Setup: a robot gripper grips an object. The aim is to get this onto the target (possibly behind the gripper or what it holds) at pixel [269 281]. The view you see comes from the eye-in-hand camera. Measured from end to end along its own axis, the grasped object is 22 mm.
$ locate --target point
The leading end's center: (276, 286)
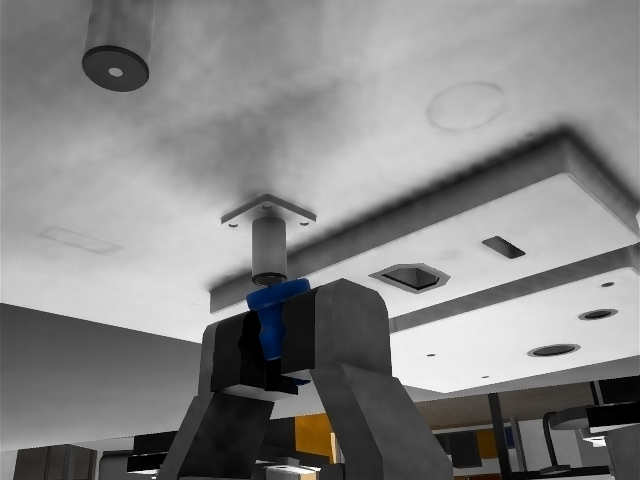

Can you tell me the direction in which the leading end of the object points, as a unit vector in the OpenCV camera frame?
[-0.28, -0.95, 0.13]
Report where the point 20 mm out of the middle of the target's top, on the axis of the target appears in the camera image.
(270, 365)
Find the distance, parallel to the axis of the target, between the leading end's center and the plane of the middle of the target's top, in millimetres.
4.0 mm
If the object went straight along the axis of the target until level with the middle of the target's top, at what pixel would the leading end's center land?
(276, 270)
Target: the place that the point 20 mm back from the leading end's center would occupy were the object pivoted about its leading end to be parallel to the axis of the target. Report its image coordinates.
(278, 376)
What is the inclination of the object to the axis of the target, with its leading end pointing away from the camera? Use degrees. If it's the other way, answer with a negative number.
-17
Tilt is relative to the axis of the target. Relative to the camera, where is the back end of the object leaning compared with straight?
Away from the camera
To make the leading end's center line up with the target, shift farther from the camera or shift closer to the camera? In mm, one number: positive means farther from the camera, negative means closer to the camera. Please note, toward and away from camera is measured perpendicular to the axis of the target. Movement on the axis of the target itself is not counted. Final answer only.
6.7
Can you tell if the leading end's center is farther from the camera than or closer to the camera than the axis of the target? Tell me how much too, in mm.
closer, 6.7 mm
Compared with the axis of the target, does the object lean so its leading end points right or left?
left
